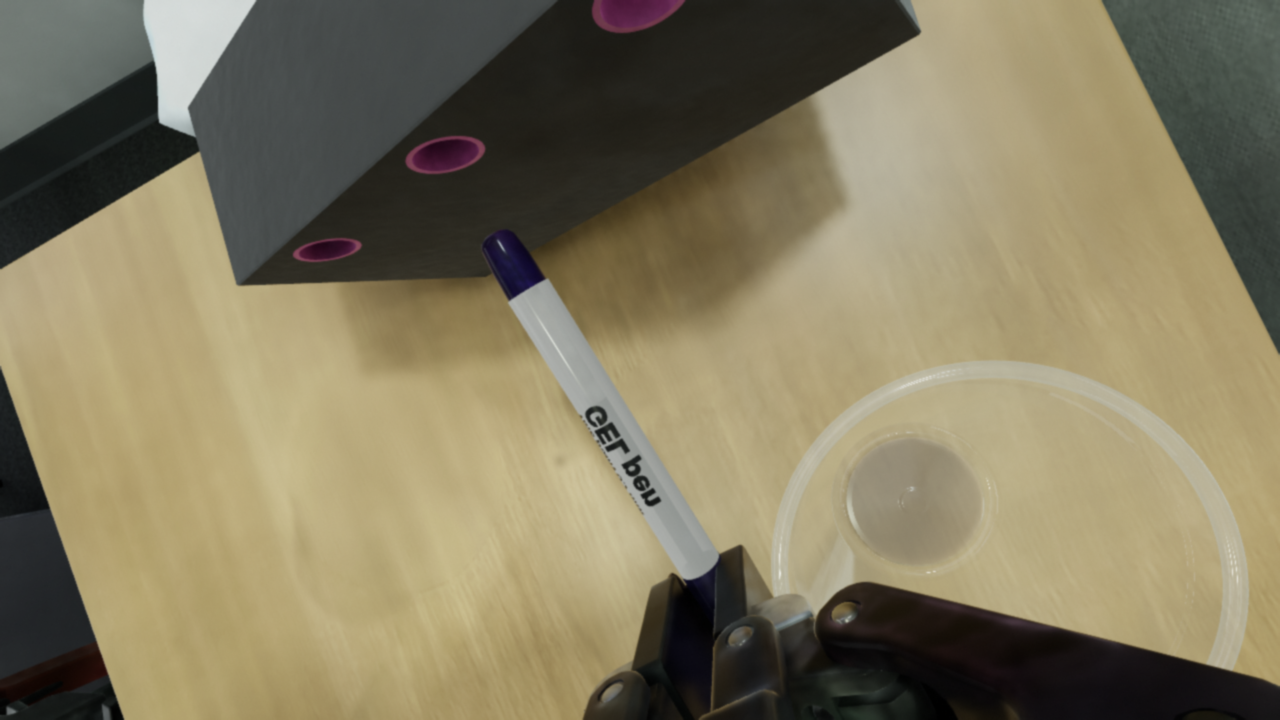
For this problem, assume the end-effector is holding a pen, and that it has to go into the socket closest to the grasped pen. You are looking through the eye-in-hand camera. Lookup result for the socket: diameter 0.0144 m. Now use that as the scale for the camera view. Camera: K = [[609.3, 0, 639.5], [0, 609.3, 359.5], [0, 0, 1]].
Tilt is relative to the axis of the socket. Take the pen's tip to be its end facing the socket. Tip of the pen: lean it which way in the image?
Right
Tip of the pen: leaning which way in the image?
Left
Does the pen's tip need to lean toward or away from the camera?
It needs to lean away from the camera.
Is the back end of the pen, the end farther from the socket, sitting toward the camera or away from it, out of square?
Away from it
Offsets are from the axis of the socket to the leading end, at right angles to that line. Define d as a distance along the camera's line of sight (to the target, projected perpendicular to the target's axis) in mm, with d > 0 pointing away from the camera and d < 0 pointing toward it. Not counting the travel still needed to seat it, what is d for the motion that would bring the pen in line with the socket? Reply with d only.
-1.7
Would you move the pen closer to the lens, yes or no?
Yes
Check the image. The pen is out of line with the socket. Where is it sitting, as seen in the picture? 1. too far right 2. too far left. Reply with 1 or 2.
1
